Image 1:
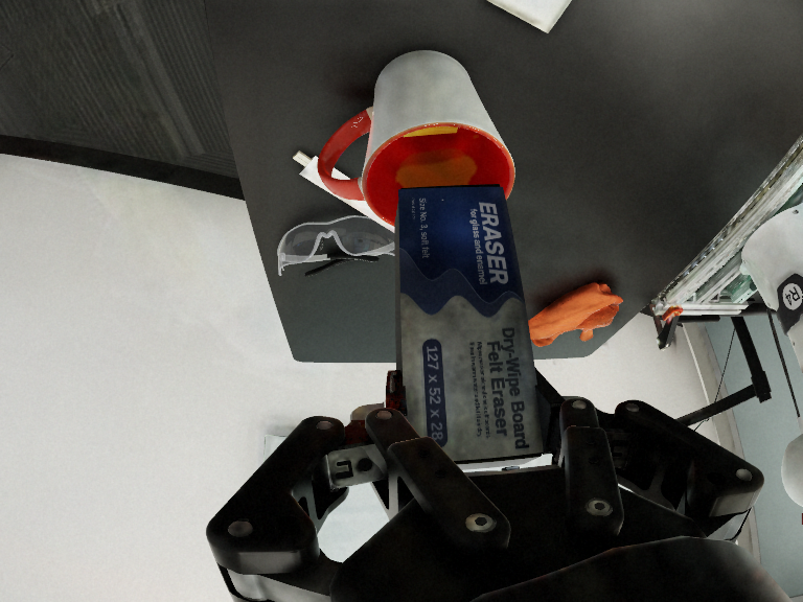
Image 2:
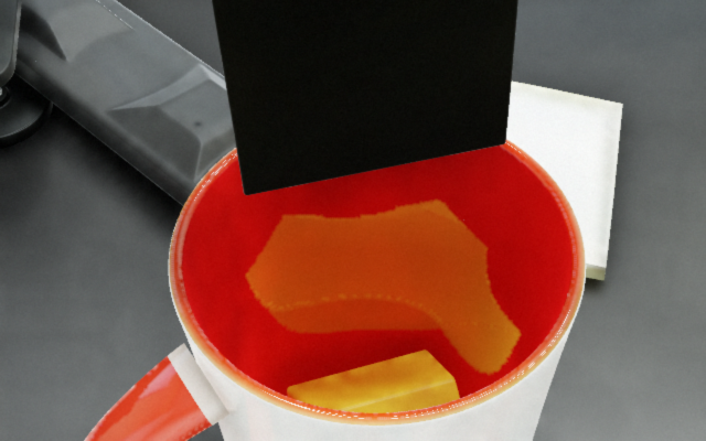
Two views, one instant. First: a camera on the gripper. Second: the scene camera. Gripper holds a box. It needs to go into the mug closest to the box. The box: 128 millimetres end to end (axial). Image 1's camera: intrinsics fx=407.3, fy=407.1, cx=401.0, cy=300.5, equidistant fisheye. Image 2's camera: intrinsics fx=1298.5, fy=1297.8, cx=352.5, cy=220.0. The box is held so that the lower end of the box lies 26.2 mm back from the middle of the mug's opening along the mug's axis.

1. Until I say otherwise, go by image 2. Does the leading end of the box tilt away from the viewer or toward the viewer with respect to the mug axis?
Away
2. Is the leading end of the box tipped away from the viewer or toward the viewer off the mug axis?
Away
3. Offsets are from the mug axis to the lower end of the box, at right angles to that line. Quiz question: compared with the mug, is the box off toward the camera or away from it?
Away from it
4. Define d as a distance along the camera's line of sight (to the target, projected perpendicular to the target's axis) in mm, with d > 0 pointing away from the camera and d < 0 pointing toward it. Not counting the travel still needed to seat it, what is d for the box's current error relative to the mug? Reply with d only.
11.5
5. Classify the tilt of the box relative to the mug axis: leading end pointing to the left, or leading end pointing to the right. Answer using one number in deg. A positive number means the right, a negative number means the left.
-1
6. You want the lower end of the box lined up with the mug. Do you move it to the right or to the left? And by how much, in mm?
Right, 3.0 mm
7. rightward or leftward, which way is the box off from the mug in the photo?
leftward
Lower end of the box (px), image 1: (445, 204)
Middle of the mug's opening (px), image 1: (439, 185)
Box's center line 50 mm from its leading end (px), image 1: (458, 287)
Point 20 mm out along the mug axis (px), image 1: (443, 210)
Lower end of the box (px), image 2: (359, 121)
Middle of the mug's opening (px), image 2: (376, 245)
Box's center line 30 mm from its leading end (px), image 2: (359, 11)
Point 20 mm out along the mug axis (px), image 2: (375, 182)
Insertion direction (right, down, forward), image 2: [0.02, 0.66, 0.75]
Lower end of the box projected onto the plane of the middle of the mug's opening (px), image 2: (361, 206)
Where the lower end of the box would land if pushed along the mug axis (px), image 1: (439, 170)
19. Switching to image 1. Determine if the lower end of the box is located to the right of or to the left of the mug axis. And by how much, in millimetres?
Right, 1.6 mm
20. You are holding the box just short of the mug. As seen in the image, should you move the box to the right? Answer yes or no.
No
